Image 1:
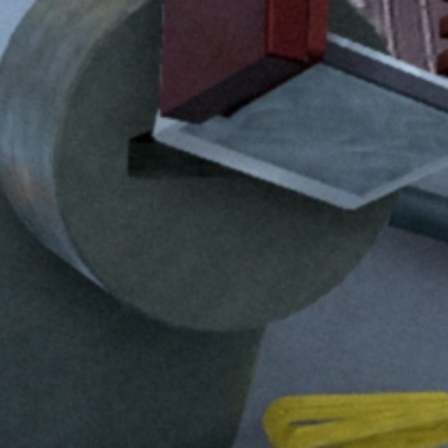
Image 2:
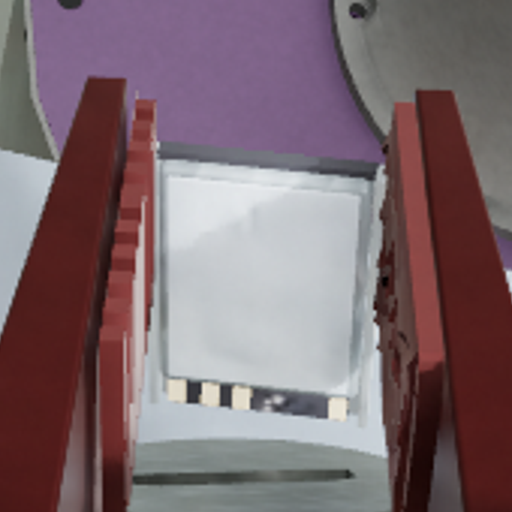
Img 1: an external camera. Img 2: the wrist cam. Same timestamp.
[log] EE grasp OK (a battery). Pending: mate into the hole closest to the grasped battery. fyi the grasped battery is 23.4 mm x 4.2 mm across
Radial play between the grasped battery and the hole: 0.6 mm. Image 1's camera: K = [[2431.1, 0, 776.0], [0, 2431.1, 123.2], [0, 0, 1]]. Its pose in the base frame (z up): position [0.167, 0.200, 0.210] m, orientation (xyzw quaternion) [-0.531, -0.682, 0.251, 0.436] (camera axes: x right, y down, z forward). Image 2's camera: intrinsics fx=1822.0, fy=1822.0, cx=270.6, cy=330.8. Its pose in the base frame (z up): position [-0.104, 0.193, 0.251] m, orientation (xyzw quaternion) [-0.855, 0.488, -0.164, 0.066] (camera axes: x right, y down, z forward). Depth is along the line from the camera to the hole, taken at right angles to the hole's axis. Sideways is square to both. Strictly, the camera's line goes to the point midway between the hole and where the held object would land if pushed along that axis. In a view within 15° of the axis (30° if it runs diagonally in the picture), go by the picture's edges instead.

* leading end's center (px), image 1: [256, 161]
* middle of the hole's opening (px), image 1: [241, 151]
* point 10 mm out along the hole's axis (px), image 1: [279, 171]
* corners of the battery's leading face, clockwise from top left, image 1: [156, 109], [357, 183], [352, 211], [150, 138]
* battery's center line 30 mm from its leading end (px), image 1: [406, 83]
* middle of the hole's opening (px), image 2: [243, 477]
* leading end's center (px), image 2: [259, 409]
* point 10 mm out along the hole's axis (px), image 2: [245, 386]
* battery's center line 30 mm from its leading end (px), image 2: [266, 167]
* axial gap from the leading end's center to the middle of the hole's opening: 7.5 mm
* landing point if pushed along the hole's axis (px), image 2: [257, 478]
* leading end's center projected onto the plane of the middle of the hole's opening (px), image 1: [228, 146]
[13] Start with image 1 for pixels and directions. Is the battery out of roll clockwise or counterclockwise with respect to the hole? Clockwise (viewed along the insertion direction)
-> clockwise
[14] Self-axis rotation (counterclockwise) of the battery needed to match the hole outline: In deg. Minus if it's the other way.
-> 20.7
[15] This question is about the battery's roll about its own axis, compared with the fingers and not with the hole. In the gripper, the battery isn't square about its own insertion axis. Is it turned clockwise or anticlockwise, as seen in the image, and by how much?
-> clockwise, 7.8°
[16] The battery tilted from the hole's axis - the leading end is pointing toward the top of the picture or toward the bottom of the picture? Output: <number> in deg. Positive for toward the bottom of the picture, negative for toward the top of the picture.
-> 25.7
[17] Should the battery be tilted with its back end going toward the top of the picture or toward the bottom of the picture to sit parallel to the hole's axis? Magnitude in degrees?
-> down, 25.7 degrees
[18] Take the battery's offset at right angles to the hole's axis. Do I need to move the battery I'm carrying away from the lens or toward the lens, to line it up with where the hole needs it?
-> I need to move it away from the lens.
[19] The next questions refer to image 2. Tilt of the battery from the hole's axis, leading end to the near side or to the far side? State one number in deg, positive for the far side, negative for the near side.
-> 26.7
